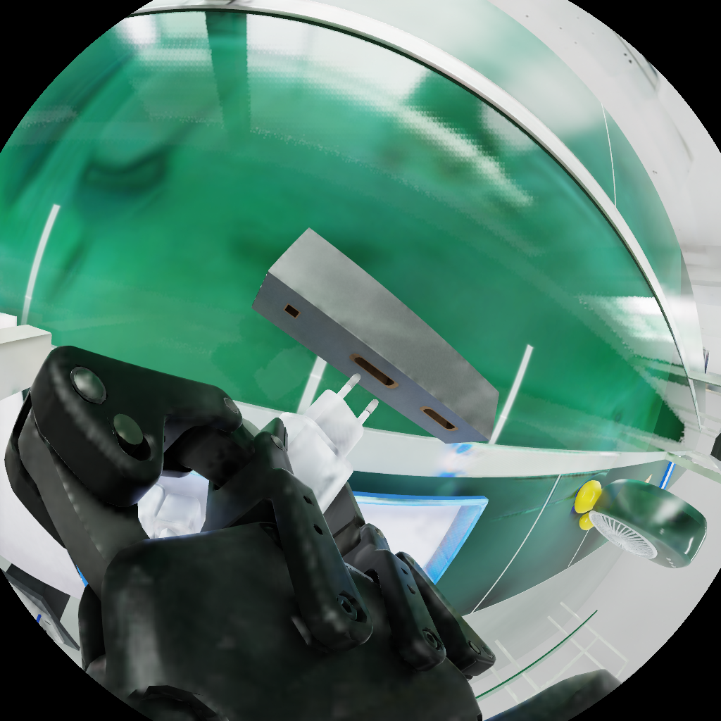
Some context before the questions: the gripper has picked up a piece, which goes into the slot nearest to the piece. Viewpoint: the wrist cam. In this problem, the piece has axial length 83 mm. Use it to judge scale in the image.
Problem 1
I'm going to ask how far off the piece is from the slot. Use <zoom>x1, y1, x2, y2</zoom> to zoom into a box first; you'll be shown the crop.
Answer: <zoom>200, 310, 460, 570</zoom>
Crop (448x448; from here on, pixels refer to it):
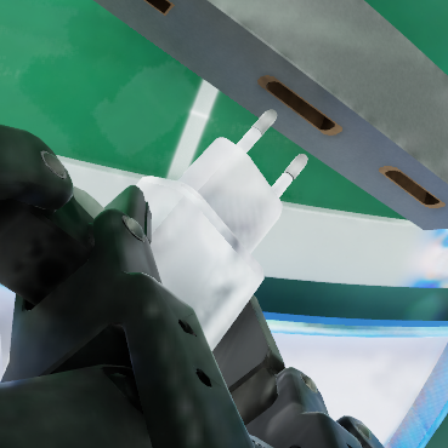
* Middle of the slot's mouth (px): (301, 106)
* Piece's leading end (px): (290, 134)
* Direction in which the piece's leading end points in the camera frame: [0.57, -0.62, 0.53]
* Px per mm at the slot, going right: 3.2
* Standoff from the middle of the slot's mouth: 10.3 mm
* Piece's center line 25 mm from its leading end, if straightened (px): (257, 205)
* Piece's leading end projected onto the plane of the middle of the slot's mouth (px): (301, 107)

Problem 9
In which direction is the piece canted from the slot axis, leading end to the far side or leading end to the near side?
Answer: Far side

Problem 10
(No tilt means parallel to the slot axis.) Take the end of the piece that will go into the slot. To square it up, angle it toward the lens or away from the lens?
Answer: Toward the lens

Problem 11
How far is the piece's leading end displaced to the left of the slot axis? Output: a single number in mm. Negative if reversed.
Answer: -0.4

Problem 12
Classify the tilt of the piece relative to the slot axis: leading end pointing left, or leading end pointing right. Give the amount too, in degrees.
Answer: 14° right

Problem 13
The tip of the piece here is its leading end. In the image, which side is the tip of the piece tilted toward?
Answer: Right
